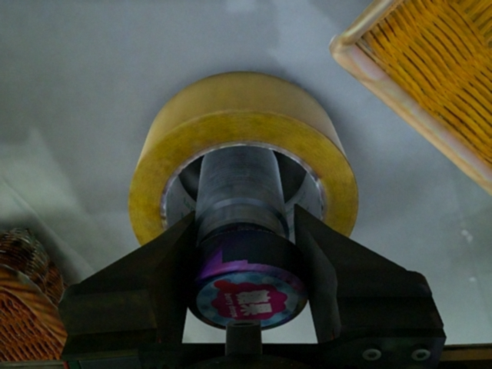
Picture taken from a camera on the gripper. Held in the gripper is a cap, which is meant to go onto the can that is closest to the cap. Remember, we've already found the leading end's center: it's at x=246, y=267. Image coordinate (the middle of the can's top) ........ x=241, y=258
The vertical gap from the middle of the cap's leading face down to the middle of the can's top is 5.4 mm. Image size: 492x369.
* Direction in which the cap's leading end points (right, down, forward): [-0.02, -0.69, 0.73]
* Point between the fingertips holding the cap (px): x=245, y=212
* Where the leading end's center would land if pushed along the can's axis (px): x=245, y=258
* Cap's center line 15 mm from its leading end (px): x=247, y=298
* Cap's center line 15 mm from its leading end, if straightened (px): x=247, y=293
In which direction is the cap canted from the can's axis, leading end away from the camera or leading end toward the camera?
Toward
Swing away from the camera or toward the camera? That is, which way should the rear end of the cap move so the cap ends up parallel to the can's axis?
Toward
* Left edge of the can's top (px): x=195, y=259
